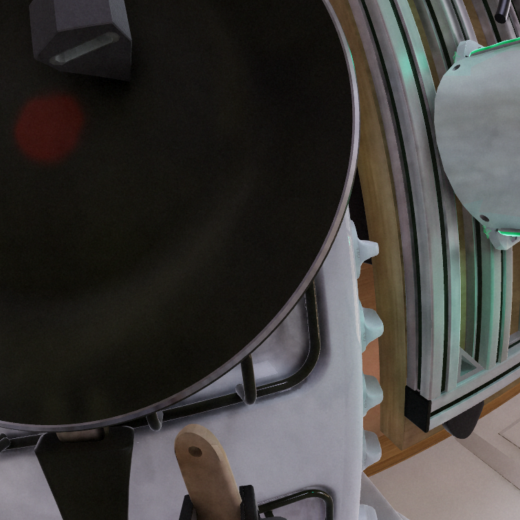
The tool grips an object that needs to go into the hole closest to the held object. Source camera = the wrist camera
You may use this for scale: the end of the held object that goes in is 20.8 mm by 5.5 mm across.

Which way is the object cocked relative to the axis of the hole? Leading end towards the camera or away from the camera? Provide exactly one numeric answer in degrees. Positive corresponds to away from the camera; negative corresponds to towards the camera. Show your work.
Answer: Leading end at (191, 428)
50 mm back along its center line: (219, 510)
If it were straight, that would be at (218, 510)
The difference has a component of 0.2 px away from the camera
At about 1.52 px/mm, that's 0.2 / 1.52 = 0.1 mm
Its rear end leans asin(0.1 / 50) = 0° that way
So: 0

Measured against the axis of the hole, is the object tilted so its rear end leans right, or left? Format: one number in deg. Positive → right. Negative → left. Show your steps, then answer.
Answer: Leading end at (191, 428)
50 mm back along its center line: (219, 510)
If it were straight, that would be at (218, 510)
The difference has a component of 1.2 px right
At about 2.16 px/mm, that's 1.2 / 2.16 = 0.6 mm
Its rear end leans asin(0.6 / 50) = 1° that way, so its leading end points left
So: +1

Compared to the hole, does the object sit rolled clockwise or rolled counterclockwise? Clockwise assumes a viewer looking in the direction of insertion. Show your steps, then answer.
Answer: Across its leading end, its midline runs from (180, 427) to (202, 428)
Matched to the hole, that would run from (179, 429) to (203, 427)
So it's rolled about 10° counterclockwise
So: Counterclockwise

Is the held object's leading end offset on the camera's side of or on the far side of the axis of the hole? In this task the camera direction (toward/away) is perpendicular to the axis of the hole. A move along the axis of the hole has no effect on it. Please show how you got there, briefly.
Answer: Leading end at (191, 428), hole at (83, 49)
Gap along the axis ≈ 147.8 mm
Pushed straight in, it lands at (96, 38)
Its miss has a component of 7.9 px towards the camera
Scale that way ≈ 1.28 px/mm
Offset = 7.9 / 1.28 = 6.2 mm
So: Camera's side

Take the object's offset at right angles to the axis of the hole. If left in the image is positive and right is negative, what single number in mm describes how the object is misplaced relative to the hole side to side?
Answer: -5.1 mm

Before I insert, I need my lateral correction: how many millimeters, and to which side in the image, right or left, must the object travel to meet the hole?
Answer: 5.1 mm, left

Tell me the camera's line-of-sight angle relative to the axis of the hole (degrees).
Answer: 61°

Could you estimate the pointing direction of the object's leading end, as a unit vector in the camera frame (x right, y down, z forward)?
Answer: [-0.22, -0.94, -0.27]

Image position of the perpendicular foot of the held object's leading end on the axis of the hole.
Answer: (176, 423)
